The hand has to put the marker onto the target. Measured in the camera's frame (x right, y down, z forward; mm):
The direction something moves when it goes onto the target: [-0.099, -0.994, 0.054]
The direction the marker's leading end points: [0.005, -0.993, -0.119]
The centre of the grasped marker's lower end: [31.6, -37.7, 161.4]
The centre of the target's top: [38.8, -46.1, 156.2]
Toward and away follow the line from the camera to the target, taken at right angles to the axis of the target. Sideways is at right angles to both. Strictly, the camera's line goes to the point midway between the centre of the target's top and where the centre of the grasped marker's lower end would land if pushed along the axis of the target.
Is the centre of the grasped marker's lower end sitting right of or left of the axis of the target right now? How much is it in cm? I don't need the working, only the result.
Left, 0.91 cm
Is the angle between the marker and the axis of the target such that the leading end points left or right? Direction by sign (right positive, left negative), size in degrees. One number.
8
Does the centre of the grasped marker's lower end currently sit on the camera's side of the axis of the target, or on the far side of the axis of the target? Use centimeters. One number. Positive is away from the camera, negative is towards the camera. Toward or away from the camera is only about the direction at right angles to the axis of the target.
0.34
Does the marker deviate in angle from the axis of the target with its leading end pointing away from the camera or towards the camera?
Towards
